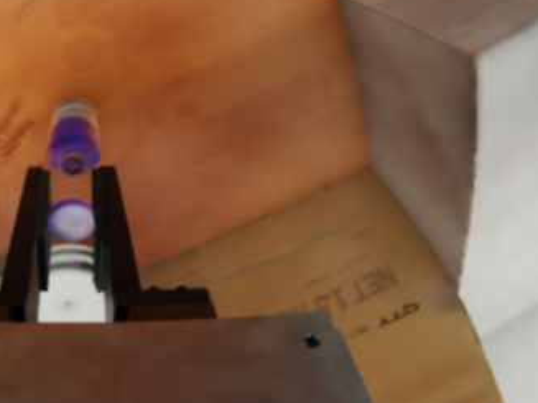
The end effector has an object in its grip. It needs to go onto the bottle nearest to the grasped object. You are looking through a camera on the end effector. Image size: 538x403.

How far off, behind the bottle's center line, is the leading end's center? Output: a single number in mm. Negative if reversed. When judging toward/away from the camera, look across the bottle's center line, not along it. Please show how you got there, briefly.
Leading end at (71,215), bottle at (73,165)
Gap along the axis ≈ 41.2 mm
Pushed straight on, it lands at (73,157)
Its miss has a component of 8.3 px toward the viewer
Scale that way ≈ 1.81 px/mm
Offset = 8.3 / 1.81 = 4.6 mm
Answer: -4.6

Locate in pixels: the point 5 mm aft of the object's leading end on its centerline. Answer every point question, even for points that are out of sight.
(71,222)

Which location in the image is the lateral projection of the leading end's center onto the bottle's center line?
(71,224)

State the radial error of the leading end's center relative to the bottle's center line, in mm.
4.6
